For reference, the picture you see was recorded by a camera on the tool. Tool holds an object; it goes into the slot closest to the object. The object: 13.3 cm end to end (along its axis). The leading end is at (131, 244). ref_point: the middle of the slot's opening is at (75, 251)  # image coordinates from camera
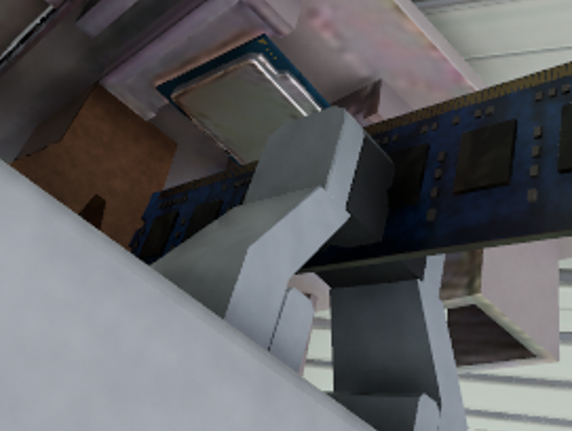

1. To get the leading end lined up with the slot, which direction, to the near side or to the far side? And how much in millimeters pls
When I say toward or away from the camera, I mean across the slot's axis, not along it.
Near side, 2.8 mm
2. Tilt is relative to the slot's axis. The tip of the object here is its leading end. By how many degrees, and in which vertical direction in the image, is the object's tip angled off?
5° up
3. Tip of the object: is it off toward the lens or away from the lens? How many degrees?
Away from the lens, 2°
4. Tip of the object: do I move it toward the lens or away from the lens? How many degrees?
Toward the lens, 2°
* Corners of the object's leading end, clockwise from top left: (152, 193), (156, 196), (109, 299), (105, 297)
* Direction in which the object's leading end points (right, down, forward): [-0.66, 0.21, 0.72]
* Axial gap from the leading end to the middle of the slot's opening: 19.5 mm
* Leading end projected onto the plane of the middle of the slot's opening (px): (89, 261)
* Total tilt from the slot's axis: 6°
